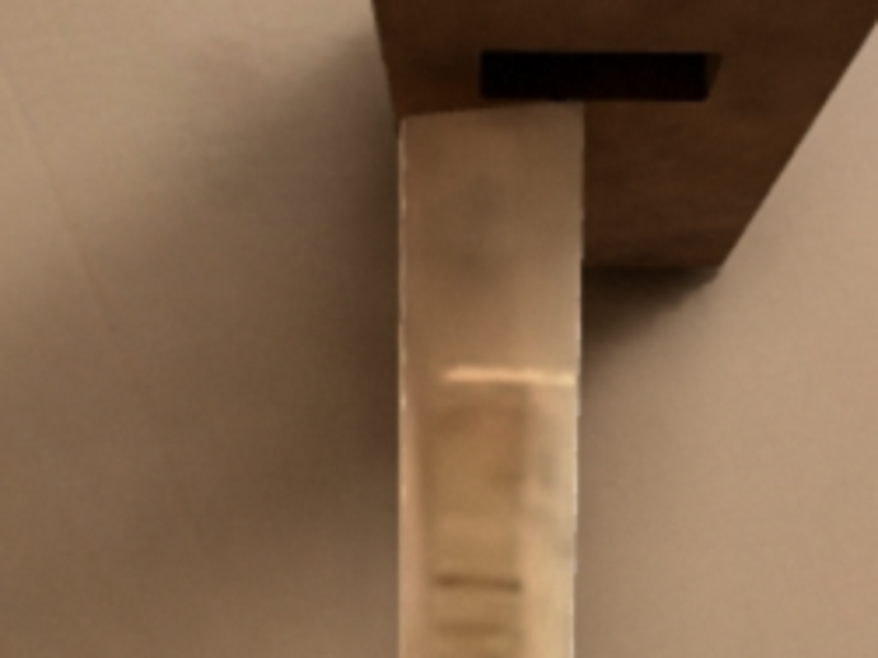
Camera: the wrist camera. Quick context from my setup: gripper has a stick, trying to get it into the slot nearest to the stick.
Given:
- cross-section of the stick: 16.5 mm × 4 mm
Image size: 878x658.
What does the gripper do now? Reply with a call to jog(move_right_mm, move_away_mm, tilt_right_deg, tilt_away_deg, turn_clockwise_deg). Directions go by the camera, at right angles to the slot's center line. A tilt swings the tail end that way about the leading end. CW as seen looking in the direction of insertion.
jog(9.1, -1.2, 0, -6, 0)
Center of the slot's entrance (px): (596, 77)
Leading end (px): (495, 106)
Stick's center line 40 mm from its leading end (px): (497, 551)
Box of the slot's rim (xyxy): [476, 50, 726, 101]
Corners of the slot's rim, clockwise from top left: (476, 50), (726, 52), (706, 101), (477, 99)
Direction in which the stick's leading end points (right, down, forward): [-0.01, -1.00, 0.10]
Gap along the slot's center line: 2.2 mm
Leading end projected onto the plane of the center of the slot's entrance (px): (495, 84)
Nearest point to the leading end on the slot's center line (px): (597, 99)
